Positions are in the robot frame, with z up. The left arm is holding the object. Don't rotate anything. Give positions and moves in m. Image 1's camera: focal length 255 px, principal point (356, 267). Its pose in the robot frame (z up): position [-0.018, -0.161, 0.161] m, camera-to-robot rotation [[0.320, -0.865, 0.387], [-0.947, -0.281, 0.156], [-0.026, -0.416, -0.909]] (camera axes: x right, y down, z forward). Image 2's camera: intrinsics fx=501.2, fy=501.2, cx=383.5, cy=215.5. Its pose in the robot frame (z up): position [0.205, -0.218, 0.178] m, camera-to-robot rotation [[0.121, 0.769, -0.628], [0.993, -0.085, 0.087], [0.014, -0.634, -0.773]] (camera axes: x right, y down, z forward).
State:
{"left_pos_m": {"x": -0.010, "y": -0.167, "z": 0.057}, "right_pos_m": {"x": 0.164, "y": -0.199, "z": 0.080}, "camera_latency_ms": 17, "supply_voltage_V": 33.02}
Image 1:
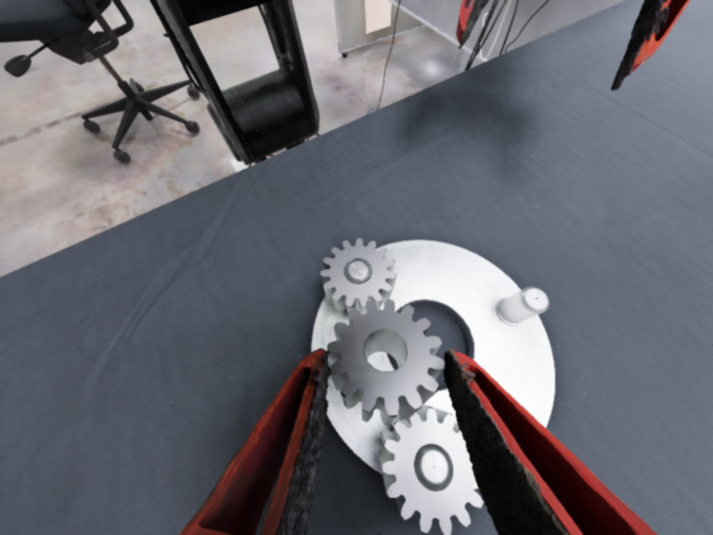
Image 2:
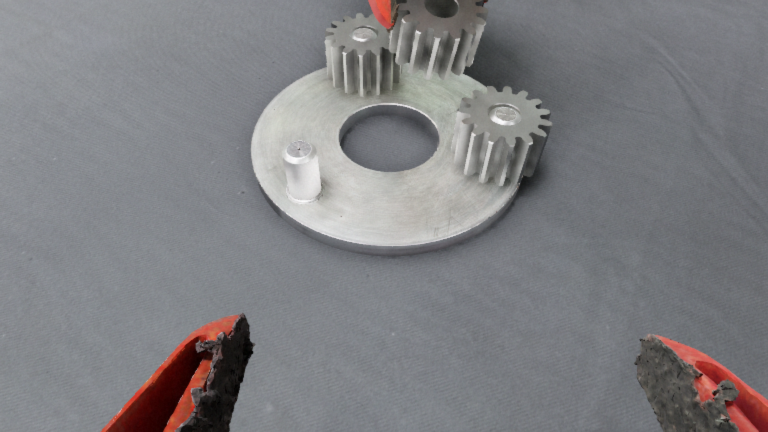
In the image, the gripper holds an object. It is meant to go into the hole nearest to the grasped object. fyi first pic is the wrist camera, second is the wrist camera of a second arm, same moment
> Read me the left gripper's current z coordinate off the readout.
0.057 m

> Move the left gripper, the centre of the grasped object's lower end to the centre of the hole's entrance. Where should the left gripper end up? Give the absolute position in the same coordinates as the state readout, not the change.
{"x": 0.015, "y": -0.191, "z": 0.025}
